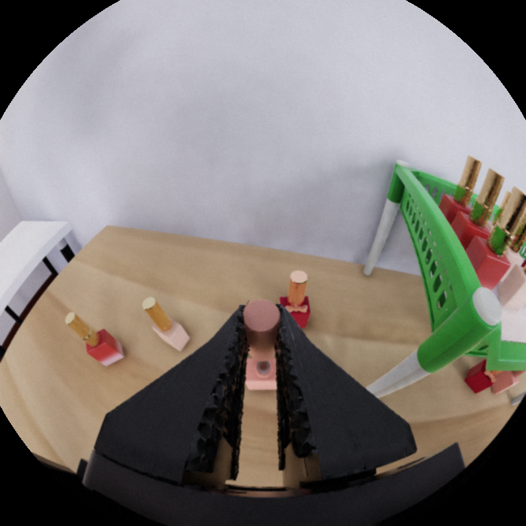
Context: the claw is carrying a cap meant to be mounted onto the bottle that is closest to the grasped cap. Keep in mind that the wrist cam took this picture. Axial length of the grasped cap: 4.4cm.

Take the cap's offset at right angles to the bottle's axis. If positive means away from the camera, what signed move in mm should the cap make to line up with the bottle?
+3 mm

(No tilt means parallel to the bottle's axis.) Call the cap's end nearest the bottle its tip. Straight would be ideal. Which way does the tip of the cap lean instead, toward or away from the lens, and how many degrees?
Away from the lens, 6°

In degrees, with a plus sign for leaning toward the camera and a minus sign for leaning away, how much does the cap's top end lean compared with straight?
+6°

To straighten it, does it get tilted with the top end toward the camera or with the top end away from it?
Top away
